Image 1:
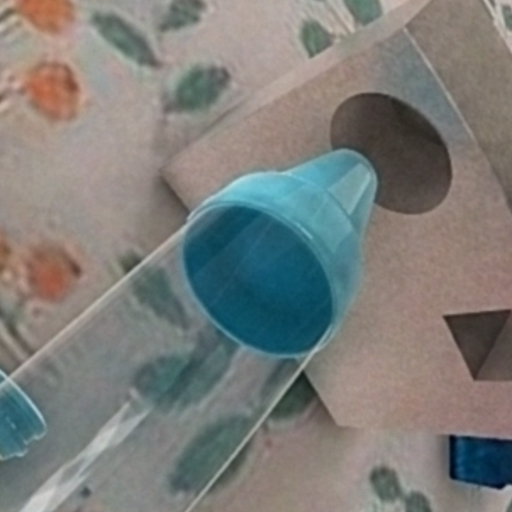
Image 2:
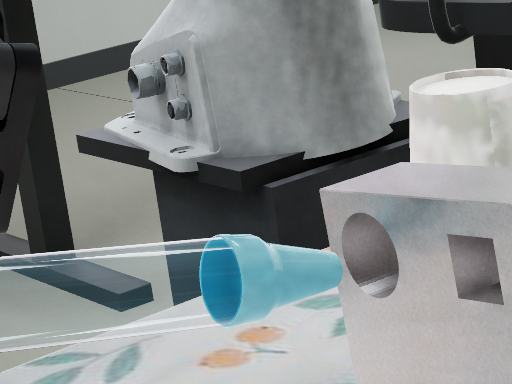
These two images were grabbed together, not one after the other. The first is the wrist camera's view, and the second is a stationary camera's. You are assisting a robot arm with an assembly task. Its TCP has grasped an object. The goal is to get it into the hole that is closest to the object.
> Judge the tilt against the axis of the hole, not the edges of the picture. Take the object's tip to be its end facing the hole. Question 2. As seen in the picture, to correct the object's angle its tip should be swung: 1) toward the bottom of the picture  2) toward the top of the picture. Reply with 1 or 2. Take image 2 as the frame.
2

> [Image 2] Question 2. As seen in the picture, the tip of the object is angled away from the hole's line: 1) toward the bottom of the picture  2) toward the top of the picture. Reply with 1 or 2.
1

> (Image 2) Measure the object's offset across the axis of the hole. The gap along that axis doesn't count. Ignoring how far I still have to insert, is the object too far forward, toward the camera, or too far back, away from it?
It's too far back.
